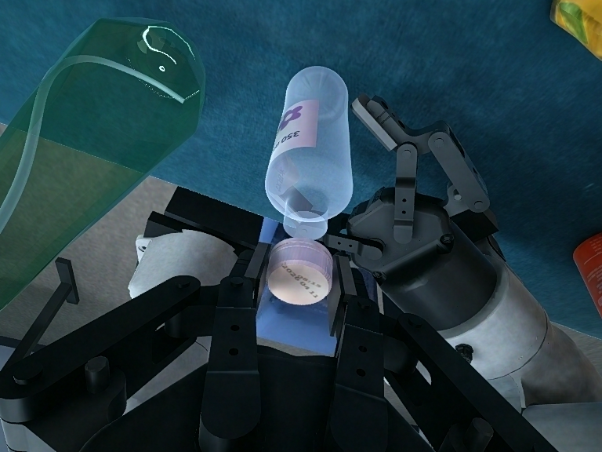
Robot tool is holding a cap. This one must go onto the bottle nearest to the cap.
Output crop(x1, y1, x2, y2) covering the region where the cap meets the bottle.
crop(230, 170, 370, 310)
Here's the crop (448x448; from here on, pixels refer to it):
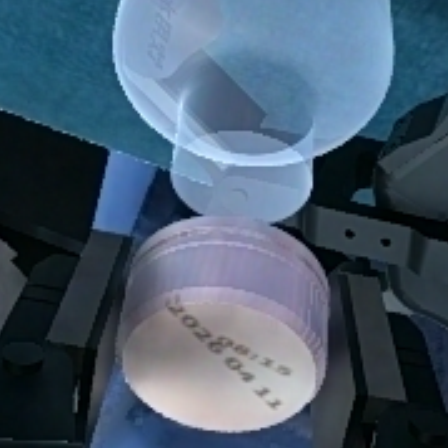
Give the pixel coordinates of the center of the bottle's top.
(241, 180)
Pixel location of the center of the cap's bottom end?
(228, 290)
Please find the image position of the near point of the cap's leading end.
(236, 215)
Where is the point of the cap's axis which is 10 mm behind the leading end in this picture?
(221, 336)
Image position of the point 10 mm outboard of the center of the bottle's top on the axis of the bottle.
(236, 224)
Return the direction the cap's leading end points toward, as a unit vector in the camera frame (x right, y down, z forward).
[0.10, -0.63, 0.77]
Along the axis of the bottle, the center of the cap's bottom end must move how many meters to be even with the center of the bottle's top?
0.0225 m
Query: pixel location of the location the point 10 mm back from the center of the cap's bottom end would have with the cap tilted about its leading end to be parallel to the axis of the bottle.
(222, 342)
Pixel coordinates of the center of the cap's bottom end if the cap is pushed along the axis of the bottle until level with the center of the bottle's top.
(239, 186)
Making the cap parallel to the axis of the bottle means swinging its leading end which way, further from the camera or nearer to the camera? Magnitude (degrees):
9° nearer
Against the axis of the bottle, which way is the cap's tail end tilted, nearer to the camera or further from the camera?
Nearer
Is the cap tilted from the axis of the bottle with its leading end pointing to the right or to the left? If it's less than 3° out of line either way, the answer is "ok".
ok
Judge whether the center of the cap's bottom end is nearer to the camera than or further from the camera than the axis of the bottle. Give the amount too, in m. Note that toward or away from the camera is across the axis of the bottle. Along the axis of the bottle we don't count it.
0.0017 m further
